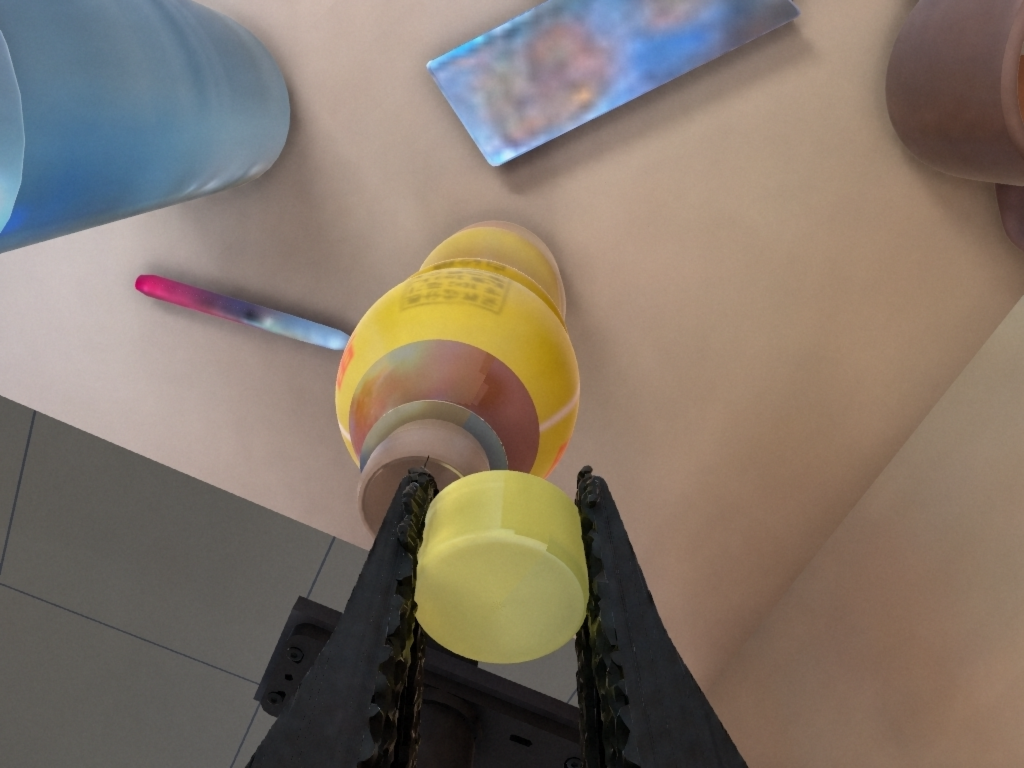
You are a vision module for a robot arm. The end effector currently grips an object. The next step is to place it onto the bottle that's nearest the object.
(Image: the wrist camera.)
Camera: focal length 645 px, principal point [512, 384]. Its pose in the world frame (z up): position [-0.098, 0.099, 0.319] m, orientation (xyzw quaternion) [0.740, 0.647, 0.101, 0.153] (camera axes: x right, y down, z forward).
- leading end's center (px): [503, 536]
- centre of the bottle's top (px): [420, 509]
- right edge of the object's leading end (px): [583, 551]
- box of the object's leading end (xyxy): [421, 468, 585, 596]
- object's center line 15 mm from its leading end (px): [499, 597]
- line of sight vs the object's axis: 41°
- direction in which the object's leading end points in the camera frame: [0.04, -0.46, 0.89]
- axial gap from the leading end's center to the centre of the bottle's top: 7.1 mm
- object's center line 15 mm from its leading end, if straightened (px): [498, 589]
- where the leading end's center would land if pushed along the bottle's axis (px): [506, 515]
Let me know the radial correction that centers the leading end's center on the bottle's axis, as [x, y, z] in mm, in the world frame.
[-3.3, -16.6, 0.0]
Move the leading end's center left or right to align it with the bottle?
left
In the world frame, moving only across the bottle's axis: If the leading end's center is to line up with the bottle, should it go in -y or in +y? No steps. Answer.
-y
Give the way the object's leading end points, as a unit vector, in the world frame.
[-0.12, 0.01, -0.99]
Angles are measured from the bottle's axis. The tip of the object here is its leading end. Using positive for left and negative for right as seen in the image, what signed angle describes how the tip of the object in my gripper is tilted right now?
2°
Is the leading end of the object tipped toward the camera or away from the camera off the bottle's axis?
toward
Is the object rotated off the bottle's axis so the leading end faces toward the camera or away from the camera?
toward
